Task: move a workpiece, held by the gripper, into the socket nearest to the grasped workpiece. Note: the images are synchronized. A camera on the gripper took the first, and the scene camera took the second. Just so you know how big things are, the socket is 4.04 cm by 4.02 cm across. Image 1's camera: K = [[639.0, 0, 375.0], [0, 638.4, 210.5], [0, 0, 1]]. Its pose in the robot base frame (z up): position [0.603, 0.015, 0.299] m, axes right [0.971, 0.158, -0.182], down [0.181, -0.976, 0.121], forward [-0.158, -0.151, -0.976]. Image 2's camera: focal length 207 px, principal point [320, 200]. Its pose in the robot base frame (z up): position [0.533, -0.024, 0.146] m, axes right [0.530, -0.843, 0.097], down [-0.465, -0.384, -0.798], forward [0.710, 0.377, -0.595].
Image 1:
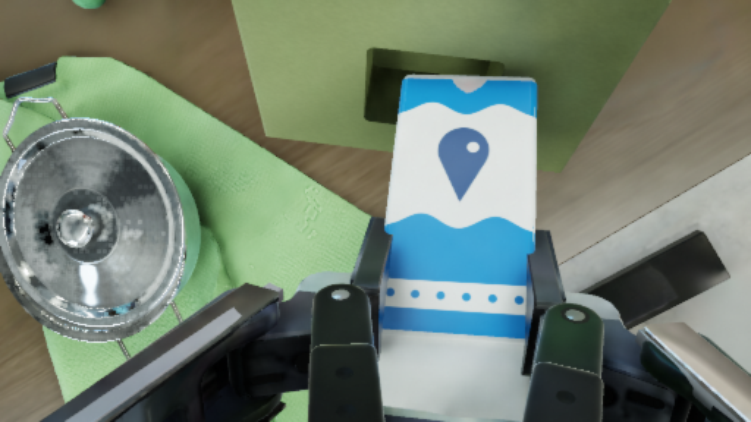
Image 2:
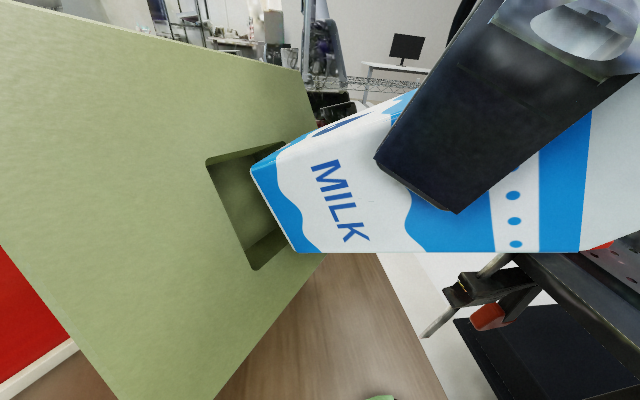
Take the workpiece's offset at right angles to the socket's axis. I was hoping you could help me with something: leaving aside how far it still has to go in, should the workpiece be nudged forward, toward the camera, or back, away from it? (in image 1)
forward

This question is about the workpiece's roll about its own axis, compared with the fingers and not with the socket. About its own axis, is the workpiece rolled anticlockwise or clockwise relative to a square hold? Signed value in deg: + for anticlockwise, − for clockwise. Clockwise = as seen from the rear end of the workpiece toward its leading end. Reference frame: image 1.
+4

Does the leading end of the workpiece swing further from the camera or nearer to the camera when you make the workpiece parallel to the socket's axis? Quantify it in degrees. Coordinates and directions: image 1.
1° further

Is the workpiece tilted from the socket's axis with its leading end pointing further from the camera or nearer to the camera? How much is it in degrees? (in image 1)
1° nearer

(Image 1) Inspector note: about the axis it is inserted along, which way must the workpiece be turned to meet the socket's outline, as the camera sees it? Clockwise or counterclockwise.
clockwise

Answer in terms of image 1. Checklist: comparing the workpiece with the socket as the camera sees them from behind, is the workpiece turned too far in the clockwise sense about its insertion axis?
No

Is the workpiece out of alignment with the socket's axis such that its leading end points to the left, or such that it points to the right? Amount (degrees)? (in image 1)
1° left

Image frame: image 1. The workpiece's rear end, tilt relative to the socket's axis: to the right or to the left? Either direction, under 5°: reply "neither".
neither
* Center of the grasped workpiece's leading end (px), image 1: [467, 107]
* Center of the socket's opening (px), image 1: [428, 94]
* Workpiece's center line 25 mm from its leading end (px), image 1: [463, 178]
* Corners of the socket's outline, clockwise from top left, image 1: [365, 45], [506, 62], [481, 135], [363, 120]
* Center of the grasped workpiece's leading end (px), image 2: [295, 191]
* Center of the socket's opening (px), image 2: [271, 197]
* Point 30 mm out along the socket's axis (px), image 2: [338, 183]
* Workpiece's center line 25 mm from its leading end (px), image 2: [346, 180]
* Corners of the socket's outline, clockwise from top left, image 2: [200, 158], [285, 140], [314, 220], [254, 273]
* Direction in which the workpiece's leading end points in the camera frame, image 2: [-0.83, 0.14, 0.54]
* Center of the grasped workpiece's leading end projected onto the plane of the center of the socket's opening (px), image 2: [292, 191]
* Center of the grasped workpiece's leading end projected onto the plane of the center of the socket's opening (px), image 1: [468, 103]

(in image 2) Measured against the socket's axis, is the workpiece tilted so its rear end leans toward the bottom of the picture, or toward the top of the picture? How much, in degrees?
0°
